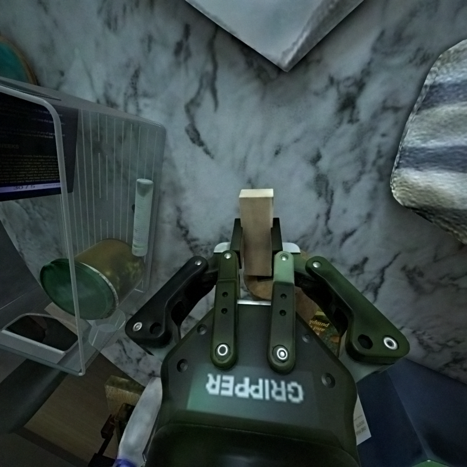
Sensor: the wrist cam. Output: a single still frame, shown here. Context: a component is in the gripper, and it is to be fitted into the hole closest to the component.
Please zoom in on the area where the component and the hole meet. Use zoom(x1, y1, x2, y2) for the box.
zoom(170, 160, 310, 300)
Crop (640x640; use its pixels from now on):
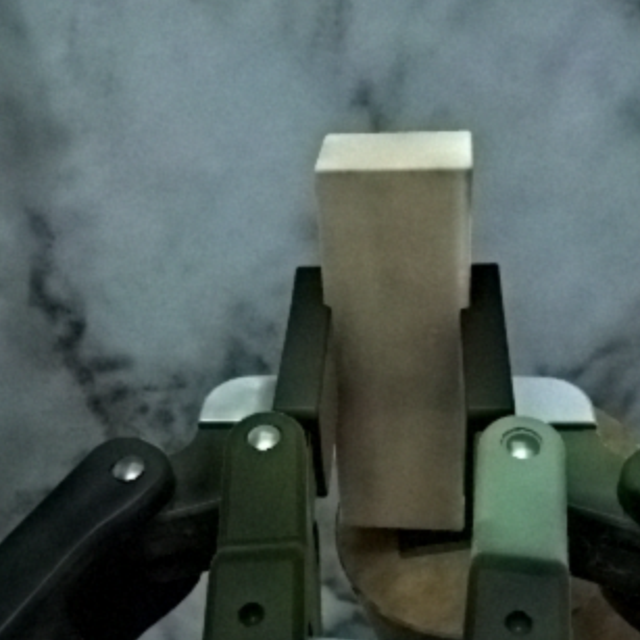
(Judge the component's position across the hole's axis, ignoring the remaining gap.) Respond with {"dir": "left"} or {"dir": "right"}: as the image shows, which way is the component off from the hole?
{"dir": "left"}
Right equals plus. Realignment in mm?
16 mm
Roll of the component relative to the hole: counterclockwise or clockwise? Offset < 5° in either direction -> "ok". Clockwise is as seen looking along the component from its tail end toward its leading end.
ok
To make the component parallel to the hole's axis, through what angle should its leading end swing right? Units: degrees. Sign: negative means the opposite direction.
15
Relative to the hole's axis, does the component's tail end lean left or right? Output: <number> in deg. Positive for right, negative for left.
15
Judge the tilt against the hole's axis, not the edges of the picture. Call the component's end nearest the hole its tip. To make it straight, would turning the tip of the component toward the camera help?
No
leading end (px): [403, 503]
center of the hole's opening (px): [485, 497]
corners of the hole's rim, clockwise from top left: [414, 472], [552, 449], [566, 525], [415, 547]
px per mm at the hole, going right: 4.9
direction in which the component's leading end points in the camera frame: [0.08, 0.84, 0.54]
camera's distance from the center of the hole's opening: 19.7 cm
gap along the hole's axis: 6 mm
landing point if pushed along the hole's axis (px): [410, 521]
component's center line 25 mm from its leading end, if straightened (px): [367, 417]
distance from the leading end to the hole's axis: 16 mm
